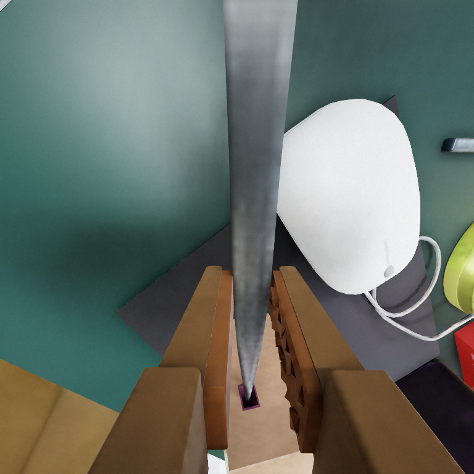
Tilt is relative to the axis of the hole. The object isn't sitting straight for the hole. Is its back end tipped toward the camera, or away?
Toward
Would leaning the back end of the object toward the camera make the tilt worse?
Yes
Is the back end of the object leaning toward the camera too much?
Yes
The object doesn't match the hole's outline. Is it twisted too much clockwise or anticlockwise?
clockwise
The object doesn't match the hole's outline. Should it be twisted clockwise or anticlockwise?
anticlockwise
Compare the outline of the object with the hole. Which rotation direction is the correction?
Counterclockwise
